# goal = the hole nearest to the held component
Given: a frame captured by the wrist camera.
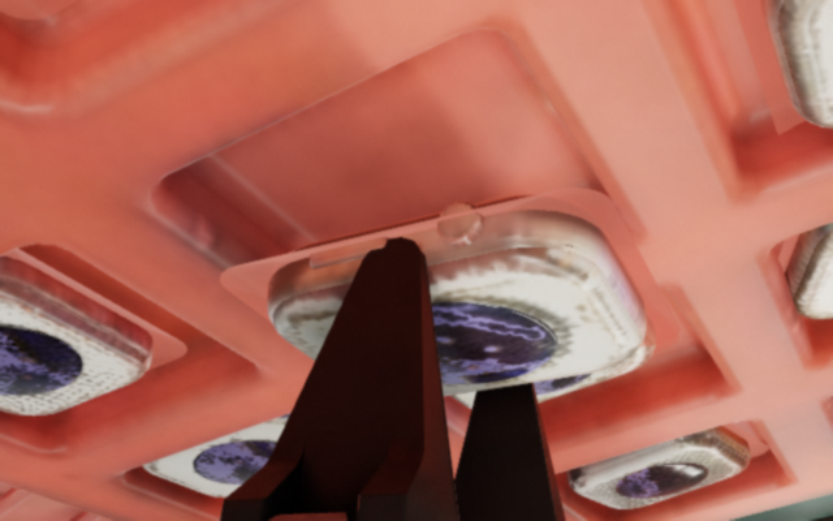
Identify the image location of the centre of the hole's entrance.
[409, 218]

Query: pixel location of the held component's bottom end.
[459, 281]

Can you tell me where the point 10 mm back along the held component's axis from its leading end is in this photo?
[459, 347]

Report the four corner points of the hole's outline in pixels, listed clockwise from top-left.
[127, 193], [502, 13], [648, 239], [349, 348]

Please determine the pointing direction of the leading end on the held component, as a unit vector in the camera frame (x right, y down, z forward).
[0.02, -0.87, 0.49]

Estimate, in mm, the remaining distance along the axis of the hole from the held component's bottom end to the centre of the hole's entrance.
15.9 mm

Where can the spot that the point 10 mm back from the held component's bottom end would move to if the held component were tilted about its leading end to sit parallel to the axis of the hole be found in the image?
[468, 344]

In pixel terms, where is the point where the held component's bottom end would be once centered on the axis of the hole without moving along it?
[419, 307]

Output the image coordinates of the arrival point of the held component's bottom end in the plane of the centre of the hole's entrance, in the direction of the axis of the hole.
[445, 190]

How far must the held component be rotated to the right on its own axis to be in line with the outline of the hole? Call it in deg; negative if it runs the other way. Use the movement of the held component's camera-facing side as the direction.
-3

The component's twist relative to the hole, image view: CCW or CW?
CW

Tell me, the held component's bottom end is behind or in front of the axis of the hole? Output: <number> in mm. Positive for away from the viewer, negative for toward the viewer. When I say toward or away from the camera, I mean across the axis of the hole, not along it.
-5.7

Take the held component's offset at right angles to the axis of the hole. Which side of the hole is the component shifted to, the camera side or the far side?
The camera side, 5.7 mm.

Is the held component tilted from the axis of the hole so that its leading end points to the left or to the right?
right

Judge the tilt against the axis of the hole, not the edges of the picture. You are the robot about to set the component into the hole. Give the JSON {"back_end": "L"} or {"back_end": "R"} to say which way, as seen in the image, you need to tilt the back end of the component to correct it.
{"back_end": "R"}

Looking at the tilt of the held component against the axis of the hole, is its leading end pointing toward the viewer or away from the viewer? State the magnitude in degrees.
toward, 3°
